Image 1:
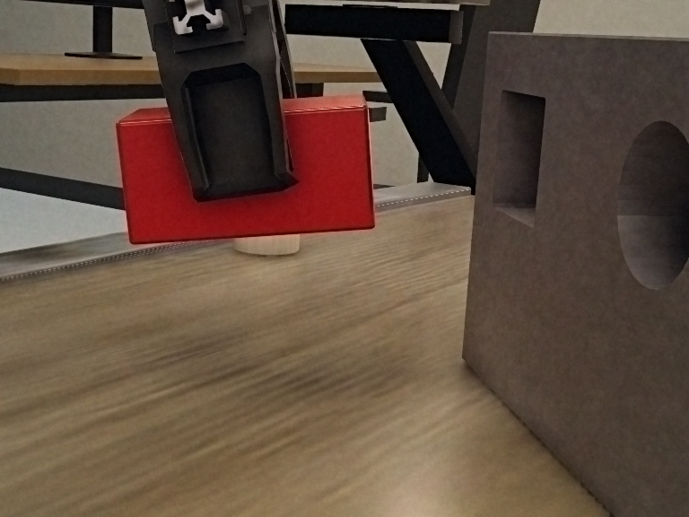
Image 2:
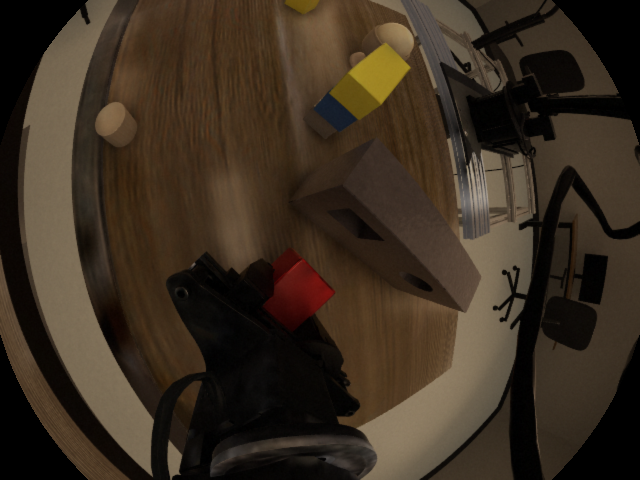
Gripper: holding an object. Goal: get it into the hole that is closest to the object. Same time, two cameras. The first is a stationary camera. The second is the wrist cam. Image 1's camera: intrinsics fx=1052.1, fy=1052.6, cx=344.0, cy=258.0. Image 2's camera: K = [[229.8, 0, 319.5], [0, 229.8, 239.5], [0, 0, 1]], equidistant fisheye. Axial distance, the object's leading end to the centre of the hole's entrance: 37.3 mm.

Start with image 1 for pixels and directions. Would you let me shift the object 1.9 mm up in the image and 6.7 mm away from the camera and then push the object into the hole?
No. That move goes the wrong way. Tilt the object's tail end 6 deg up in the image and 11 deg towards the camera, pivoting on its leading end. Shift the object 1.9 mm up in the image and 6.7 mm towards the camera. Then push it straight in.
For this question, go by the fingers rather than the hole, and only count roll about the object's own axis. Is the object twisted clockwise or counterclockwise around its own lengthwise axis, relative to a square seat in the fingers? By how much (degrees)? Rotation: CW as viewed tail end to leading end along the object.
clockwise, 5 deg
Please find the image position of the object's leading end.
x=370, y=158
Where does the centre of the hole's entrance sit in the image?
x=517, y=156
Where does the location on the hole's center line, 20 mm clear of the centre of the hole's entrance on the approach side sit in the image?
x=442, y=153
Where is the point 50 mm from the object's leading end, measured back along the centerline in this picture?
x=176, y=171
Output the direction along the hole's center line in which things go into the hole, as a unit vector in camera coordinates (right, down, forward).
[0.98, 0.01, 0.20]
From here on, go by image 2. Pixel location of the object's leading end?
x=312, y=268
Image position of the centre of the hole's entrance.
x=354, y=225
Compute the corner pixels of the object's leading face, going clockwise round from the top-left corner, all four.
x=290, y=245, x=303, y=257, x=337, y=292, x=319, y=276
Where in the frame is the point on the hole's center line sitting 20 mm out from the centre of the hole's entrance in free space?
x=337, y=251
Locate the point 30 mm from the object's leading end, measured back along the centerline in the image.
x=277, y=301
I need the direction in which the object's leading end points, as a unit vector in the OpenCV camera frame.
[0.72, -0.68, 0.13]
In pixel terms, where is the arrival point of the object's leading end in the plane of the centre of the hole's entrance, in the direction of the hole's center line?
x=344, y=219
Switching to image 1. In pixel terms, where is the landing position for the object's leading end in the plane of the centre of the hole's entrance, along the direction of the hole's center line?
x=507, y=163
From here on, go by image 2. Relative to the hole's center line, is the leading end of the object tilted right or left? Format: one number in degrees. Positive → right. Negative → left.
+13
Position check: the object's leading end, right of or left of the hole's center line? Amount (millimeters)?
left, 7.0 mm
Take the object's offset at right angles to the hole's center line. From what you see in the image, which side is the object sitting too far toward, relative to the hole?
The left
